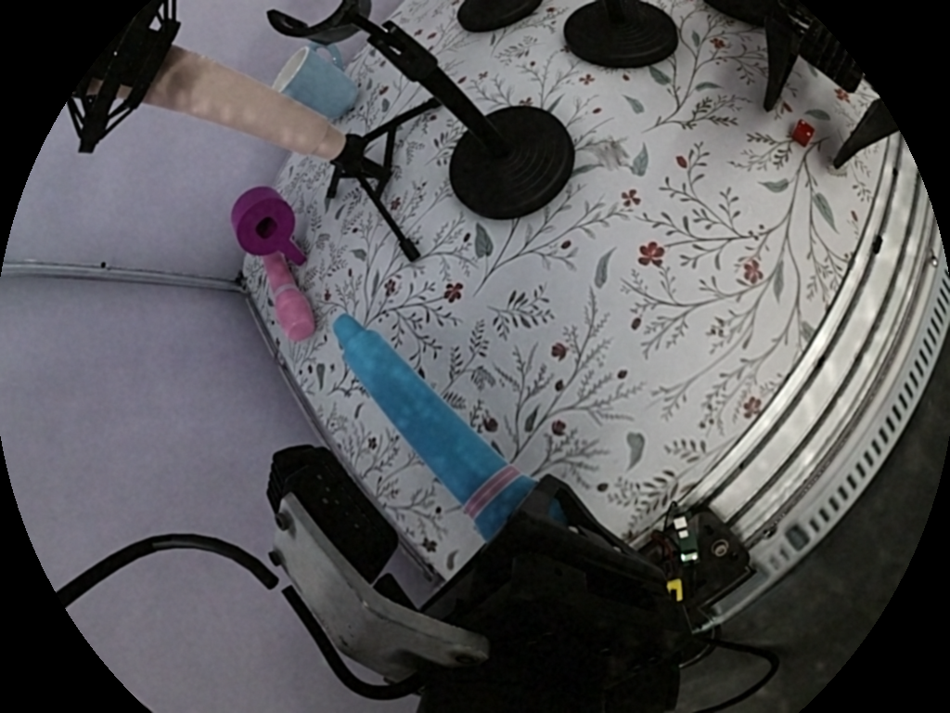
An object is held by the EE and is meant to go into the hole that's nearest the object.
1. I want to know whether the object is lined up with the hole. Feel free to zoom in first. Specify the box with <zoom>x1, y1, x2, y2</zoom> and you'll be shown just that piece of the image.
<zoom>150, 150, 450, 450</zoom>
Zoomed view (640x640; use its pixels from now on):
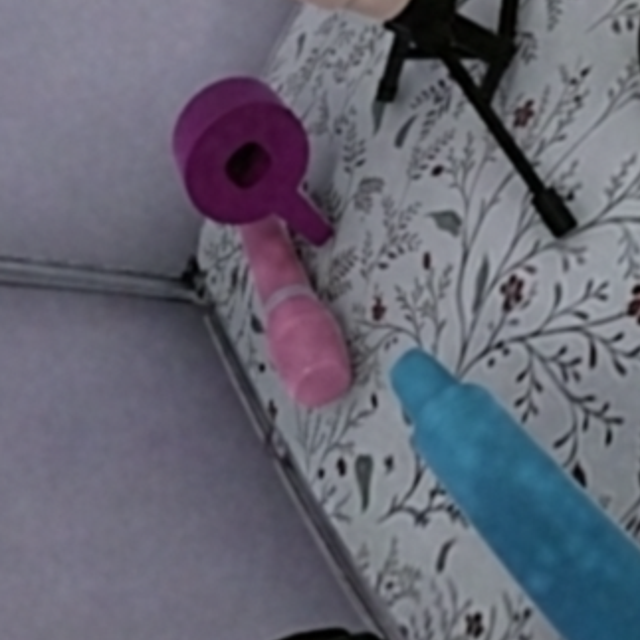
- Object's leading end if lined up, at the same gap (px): (394, 386)
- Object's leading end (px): (408, 366)
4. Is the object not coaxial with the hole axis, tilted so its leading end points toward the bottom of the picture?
Yes
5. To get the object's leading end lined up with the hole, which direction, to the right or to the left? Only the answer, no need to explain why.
Left
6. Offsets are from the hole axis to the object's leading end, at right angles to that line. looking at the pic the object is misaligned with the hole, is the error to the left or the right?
to the right
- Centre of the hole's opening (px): (248, 165)
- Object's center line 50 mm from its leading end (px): (475, 447)
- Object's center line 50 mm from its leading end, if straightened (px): (479, 457)
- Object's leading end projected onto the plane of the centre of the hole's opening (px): (258, 151)
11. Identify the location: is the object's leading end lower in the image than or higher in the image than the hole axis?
Higher
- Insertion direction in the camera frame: [-0.67, -0.65, 0.36]
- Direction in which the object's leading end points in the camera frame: [-0.67, -0.58, 0.46]
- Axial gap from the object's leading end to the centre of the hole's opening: 201.8 mm
